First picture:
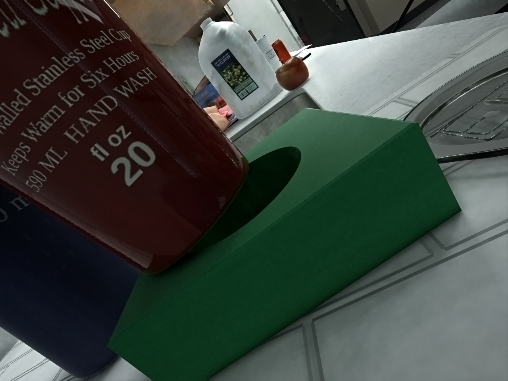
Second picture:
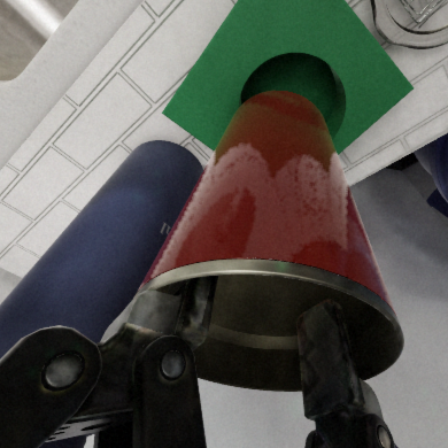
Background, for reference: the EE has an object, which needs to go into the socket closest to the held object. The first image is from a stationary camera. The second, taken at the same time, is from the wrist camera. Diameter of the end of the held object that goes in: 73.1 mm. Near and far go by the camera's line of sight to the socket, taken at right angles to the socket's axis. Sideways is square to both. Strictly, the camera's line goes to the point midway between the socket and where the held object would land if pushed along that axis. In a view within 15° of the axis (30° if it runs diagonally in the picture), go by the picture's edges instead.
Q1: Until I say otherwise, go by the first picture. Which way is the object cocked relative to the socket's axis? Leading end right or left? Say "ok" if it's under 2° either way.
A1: Right
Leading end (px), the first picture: (198, 213)
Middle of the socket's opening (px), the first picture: (236, 194)
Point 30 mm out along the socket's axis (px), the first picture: (196, 146)
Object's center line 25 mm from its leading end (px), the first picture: (157, 178)
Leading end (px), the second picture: (277, 138)
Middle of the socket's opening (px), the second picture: (292, 112)
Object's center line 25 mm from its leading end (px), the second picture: (276, 156)
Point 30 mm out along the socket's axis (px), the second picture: (296, 128)
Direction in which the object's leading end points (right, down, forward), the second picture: [0.08, -0.64, 0.76]
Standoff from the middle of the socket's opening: 4.8 mm
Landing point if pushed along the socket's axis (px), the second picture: (277, 135)
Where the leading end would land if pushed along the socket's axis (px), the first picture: (205, 220)
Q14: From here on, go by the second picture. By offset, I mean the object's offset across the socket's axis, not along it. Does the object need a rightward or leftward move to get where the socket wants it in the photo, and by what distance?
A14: Rightward, 13.2 mm
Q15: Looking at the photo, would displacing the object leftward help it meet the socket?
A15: No
